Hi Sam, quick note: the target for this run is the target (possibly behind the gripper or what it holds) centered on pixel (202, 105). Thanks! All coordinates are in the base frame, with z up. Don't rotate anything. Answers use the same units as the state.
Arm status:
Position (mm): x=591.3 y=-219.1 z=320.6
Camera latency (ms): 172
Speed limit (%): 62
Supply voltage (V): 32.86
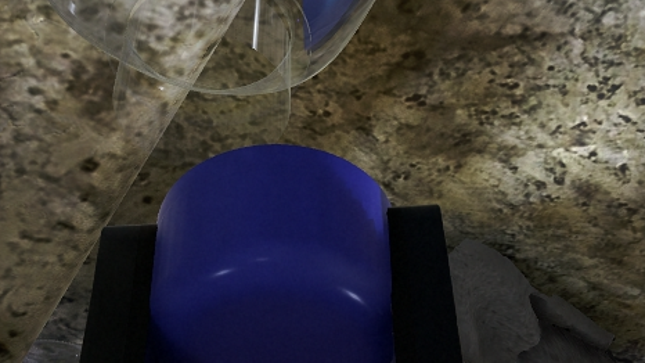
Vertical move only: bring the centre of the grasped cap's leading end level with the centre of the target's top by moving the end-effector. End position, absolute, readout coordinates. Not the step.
x=591.3 y=-219.1 z=299.8

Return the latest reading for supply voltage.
32.86 V
